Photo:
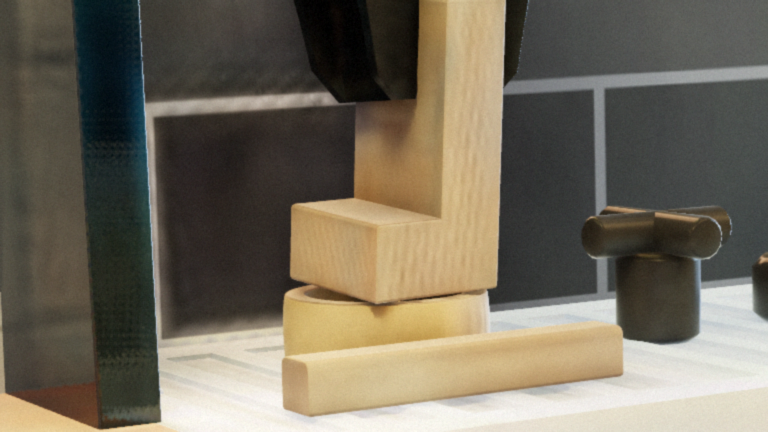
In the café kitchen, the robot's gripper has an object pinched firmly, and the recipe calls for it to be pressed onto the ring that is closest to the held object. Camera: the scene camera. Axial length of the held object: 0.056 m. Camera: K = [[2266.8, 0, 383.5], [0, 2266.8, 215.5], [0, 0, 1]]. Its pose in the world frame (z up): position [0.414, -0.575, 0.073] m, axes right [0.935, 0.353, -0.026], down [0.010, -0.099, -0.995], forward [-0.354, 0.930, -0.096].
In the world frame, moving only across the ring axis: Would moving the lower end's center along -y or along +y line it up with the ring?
+y

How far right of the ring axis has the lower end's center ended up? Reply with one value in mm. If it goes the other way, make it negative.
1.5

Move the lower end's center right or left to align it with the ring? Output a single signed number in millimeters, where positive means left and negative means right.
1.5

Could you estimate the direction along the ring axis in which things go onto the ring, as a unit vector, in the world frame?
[0.00, 0.00, -1.00]

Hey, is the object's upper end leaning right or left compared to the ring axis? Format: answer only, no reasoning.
Right

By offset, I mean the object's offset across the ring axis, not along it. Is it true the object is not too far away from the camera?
Yes

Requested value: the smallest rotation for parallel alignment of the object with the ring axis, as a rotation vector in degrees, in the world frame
[-3, -4, 0]

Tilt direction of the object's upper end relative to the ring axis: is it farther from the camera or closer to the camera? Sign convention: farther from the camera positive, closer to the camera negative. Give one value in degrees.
-4
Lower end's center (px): [393, 283]
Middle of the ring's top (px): [385, 292]
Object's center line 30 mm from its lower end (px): [396, 130]
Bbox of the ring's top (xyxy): [283, 279, 488, 307]
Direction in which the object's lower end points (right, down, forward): [-0.02, 0.99, 0.17]
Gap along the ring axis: 2.2 mm
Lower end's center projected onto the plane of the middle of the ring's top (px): [393, 294]
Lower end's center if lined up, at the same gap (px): [385, 281]
